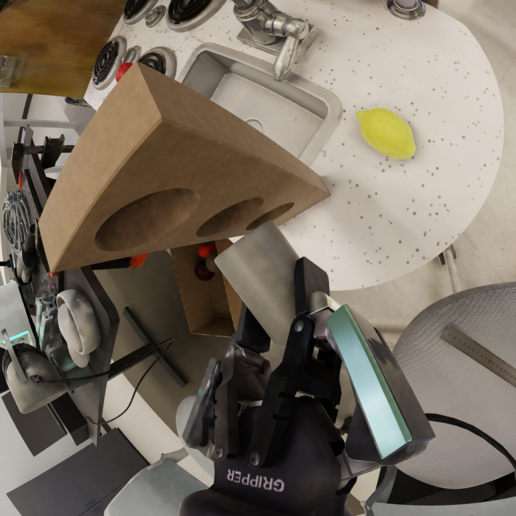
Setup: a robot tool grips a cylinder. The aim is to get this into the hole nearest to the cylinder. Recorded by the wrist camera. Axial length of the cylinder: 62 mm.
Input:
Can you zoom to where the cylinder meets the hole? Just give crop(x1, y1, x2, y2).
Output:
crop(130, 140, 350, 360)
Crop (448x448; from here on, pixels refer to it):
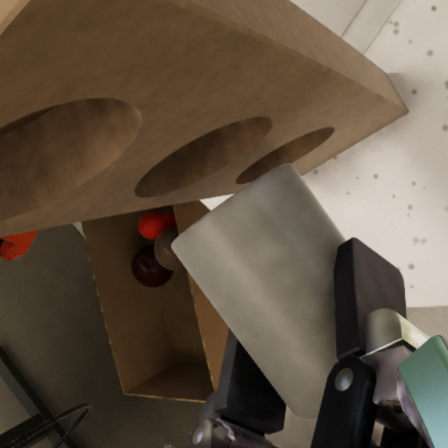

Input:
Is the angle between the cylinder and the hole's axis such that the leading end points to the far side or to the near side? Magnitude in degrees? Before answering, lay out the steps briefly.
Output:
If it were straight, the cylinder would be seen about 82° from end-on
It's seen about 85° from end-on
Its rear end leans 85 - 82 = 3° to the far side, so its leading end points to the near side
Answer: 3° to the near side

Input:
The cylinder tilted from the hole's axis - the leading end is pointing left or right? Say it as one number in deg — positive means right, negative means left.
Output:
-8

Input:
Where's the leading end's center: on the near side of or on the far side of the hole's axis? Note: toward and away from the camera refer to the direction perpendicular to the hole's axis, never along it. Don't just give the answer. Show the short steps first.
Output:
Leading end at x=229, y=203, hole at x=204, y=159
Gap along the axis ≈ 13.6 mm
Pushed straight in, it lands at x=208, y=162
Its miss has a component of 4.9 px to the far side
Scale that way ≈ 0.82 px/mm
Offset = 4.9 / 0.82 = 6.0 mm
Answer: Far side

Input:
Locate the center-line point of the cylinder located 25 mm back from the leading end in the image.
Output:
x=279, y=273

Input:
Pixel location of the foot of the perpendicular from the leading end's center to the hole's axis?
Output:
x=226, y=201

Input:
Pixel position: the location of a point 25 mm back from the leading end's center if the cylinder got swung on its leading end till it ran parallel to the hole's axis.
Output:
x=269, y=280
